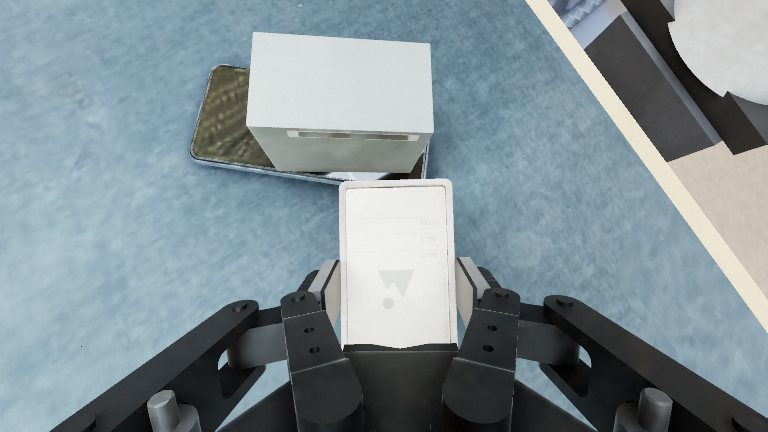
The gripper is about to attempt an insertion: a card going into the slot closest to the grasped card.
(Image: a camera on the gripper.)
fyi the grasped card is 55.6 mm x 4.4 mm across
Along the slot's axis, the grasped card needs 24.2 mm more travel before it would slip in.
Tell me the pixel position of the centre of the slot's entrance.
(354, 136)

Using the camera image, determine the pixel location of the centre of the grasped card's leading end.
(394, 180)

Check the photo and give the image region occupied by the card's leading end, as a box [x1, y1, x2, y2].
[340, 178, 450, 182]

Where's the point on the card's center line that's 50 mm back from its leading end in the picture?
(397, 282)

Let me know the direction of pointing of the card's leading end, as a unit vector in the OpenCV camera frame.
[-0.02, -1.00, 0.05]

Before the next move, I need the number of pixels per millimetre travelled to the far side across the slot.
0.9

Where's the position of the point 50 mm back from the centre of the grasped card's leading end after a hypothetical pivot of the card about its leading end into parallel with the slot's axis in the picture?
(396, 283)

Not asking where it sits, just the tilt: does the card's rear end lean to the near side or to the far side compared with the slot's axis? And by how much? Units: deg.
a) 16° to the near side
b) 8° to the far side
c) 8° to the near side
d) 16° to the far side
b

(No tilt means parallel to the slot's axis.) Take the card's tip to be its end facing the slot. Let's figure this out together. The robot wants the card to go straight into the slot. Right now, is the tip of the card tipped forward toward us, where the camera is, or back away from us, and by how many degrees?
Forward toward us, 8 degrees.

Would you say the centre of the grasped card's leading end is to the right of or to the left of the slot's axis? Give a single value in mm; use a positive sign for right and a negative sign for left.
20.3

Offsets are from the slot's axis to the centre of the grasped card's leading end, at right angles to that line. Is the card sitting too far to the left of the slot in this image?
No

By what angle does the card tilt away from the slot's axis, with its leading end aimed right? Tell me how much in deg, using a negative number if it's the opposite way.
-1

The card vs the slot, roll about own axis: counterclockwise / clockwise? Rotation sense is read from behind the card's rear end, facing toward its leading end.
Counterclockwise

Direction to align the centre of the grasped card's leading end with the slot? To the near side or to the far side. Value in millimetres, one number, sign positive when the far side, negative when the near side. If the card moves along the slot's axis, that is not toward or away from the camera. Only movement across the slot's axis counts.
1.5

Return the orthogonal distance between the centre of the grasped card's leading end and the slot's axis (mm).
20.4 mm
